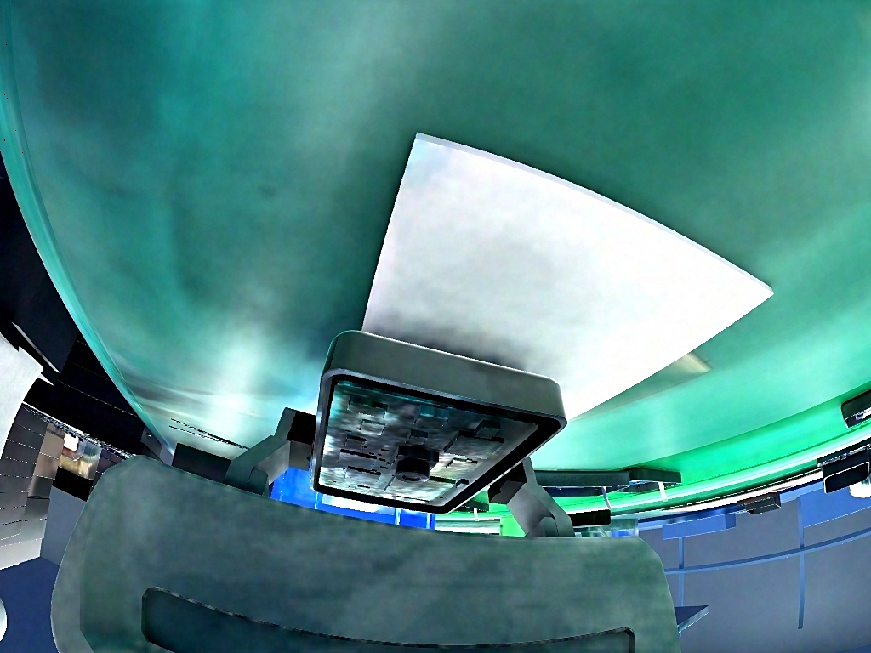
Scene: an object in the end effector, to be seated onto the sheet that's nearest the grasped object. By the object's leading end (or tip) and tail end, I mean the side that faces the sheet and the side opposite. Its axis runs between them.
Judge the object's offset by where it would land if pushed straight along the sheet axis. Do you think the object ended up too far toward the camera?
Yes
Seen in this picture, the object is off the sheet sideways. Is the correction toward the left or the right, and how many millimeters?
Toward the right, 27 mm
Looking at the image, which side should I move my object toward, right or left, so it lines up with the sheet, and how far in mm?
Right, 27 mm
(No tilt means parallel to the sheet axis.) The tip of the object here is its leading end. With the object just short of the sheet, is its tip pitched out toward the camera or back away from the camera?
Back away from the camera
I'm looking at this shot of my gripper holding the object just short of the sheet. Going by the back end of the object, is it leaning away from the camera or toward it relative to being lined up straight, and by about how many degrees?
Toward the camera, 11°
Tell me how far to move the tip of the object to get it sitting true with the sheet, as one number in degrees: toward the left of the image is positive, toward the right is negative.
-2°
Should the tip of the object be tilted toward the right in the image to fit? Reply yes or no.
yes
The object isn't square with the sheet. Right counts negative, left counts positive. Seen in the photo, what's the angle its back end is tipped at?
-2°
